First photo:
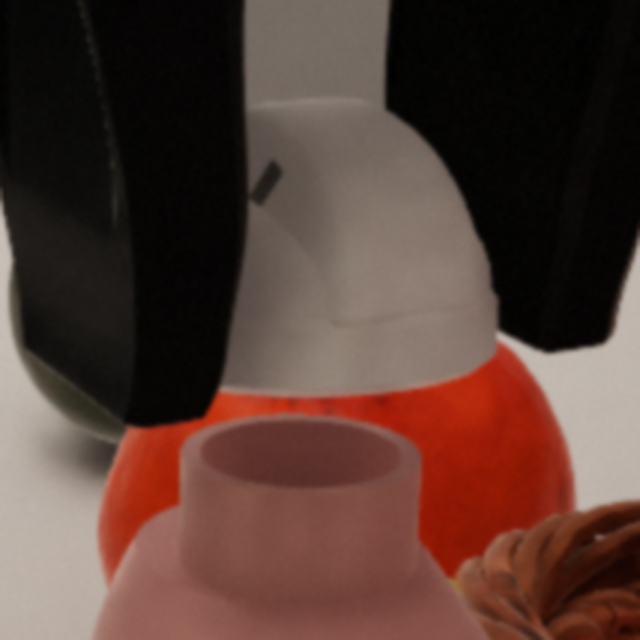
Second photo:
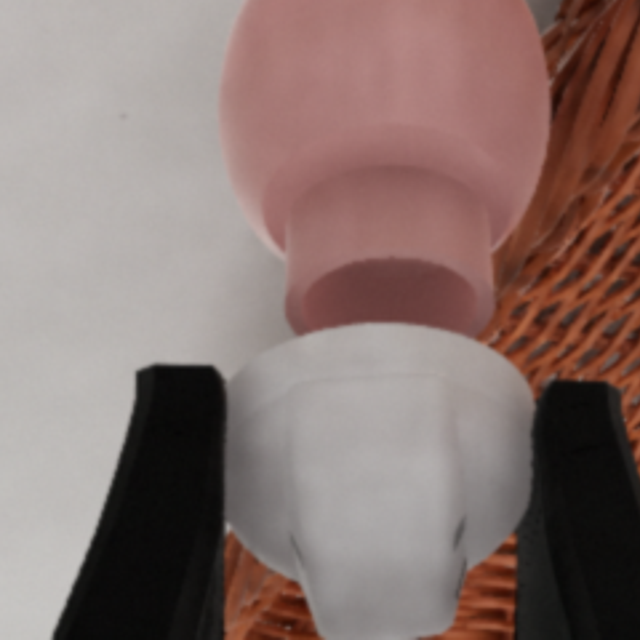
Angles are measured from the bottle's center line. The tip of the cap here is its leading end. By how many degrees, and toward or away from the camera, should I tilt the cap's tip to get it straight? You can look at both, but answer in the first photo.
5 degrees, away from the camera.
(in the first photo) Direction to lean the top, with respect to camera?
Toward the camera.
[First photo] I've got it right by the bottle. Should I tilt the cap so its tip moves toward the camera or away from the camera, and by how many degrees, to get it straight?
Tip away from the camera, 5°
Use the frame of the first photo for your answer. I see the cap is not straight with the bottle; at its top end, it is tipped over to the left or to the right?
It is tipped to the left.
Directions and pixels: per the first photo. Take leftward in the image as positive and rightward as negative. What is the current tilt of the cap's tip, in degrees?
-2°
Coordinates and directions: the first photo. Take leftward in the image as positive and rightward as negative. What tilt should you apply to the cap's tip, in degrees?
2°
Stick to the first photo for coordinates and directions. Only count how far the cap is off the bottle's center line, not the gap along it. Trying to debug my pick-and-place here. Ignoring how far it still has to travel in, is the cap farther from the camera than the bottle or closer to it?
Closer
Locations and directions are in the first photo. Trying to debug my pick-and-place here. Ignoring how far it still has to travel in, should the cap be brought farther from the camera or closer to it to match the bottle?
Farther
